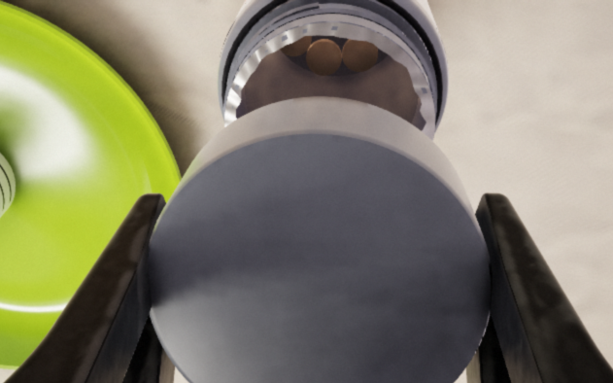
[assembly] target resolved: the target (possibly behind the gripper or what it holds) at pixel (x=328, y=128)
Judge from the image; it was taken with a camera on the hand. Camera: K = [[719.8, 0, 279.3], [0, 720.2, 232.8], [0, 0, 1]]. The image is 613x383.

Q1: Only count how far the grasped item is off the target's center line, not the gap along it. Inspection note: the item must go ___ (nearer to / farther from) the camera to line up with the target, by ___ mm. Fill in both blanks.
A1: Nearer to, 7.8 mm
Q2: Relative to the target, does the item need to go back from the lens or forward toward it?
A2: Forward toward the lens, 7.8 mm.
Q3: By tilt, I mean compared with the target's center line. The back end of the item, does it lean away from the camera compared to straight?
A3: No
